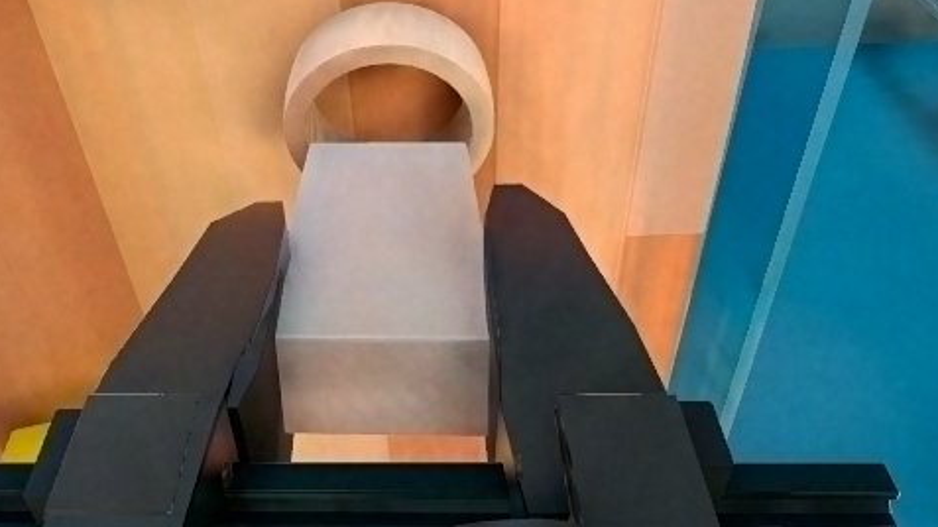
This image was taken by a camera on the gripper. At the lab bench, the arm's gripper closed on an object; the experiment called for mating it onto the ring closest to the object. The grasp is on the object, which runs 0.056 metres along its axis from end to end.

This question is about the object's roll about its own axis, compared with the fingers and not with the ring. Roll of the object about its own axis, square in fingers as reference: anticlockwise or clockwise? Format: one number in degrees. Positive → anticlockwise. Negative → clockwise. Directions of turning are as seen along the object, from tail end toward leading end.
-1
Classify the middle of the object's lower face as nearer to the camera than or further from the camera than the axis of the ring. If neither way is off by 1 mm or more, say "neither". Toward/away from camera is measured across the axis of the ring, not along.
Further
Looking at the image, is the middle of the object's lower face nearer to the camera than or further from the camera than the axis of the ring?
Further
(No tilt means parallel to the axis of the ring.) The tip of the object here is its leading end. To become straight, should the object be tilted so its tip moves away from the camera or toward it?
It should be tilted so its tip moves toward the camera.
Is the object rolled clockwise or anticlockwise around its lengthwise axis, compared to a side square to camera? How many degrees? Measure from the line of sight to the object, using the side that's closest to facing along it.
Anticlockwise, 2°
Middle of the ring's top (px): (388, 133)
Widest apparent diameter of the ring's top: 211 px
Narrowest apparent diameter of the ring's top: 165 px
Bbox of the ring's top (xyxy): [284, 44, 494, 209]
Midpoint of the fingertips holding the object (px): (384, 233)
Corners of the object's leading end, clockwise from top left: (309, 141), (466, 141), (462, 282), (316, 282)
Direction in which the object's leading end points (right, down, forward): [0.04, -0.36, 0.93]
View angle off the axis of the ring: 39°
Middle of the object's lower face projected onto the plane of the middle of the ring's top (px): (388, 175)
